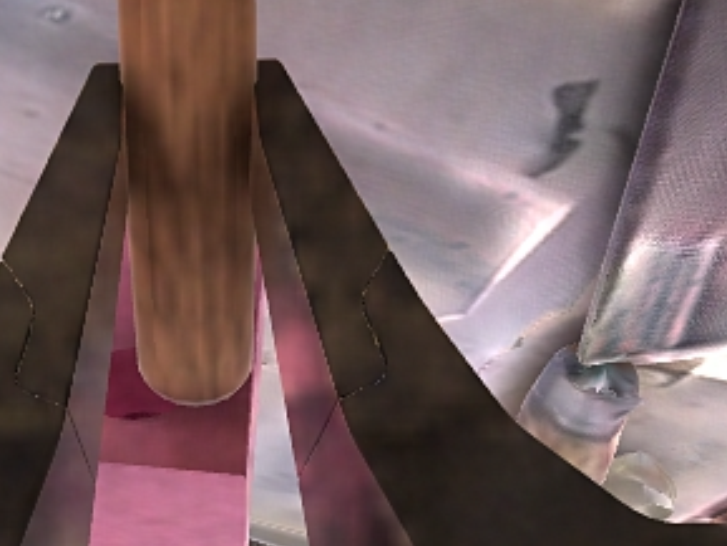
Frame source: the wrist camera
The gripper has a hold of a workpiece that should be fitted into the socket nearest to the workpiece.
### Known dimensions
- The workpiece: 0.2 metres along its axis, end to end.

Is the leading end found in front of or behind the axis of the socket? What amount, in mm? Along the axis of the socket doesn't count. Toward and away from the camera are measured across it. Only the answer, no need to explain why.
In front, 2.1 mm
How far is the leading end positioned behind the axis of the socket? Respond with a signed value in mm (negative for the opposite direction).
-2.1
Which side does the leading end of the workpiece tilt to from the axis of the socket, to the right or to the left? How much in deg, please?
Left, 1 deg
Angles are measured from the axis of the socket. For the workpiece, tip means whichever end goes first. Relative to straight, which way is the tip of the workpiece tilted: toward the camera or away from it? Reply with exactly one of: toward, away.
away
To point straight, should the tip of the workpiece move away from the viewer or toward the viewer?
toward
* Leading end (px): [195, 377]
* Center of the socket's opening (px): [135, 382]
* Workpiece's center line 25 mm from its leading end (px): [193, 298]
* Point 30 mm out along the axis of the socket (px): [122, 277]
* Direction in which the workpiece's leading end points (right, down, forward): [0.02, 0.72, 0.70]
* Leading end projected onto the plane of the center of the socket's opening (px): [196, 385]
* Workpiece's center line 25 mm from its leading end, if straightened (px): [191, 289]
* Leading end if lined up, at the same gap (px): [134, 374]
